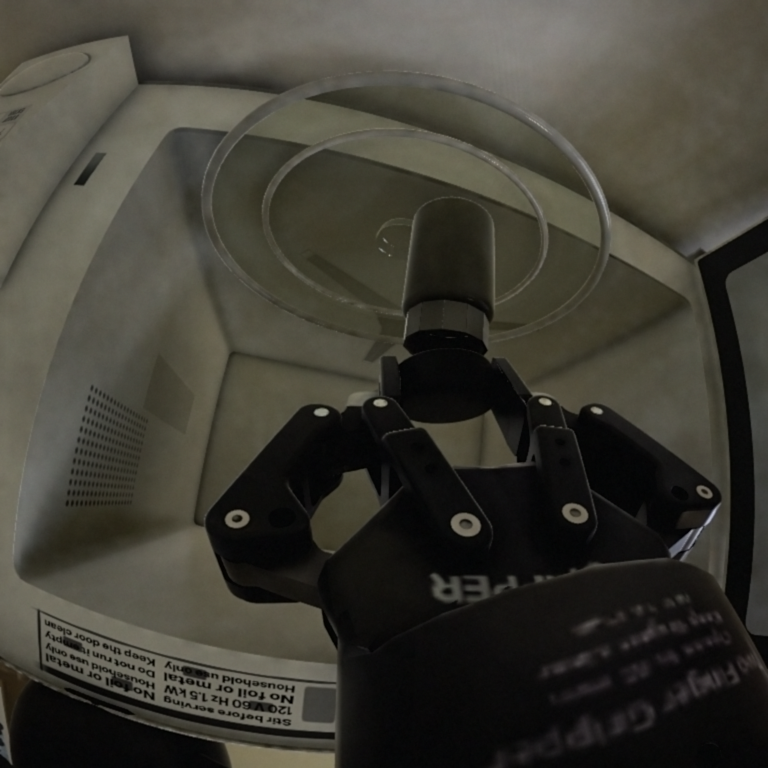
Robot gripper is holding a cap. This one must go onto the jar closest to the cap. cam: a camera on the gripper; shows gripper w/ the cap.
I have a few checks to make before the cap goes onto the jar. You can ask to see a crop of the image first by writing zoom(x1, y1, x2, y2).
zoom(360, 280, 520, 440)
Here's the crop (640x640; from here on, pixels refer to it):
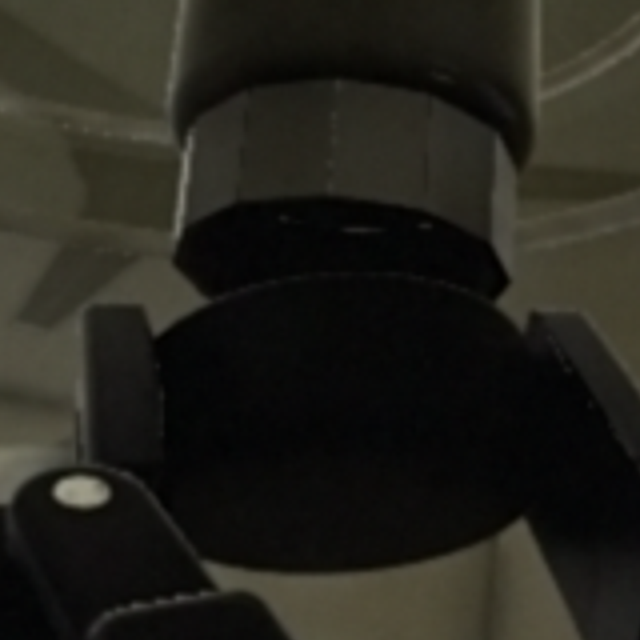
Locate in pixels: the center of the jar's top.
(340, 272)
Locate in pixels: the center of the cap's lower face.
(332, 365)
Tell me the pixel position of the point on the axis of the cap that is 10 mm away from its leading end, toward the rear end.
(338, 449)
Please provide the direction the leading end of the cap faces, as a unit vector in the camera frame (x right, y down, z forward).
[0.00, -0.90, 0.43]
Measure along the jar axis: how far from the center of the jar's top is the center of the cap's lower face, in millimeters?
9 mm
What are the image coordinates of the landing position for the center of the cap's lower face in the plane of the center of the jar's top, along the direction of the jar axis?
(339, 287)
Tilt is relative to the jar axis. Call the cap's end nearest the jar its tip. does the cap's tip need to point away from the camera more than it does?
no
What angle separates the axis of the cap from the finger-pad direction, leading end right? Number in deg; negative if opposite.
0
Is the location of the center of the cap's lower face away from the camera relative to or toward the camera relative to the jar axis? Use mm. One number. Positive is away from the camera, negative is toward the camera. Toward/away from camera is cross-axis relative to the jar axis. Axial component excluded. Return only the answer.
4
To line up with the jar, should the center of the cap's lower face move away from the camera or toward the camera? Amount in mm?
Toward, 4 mm
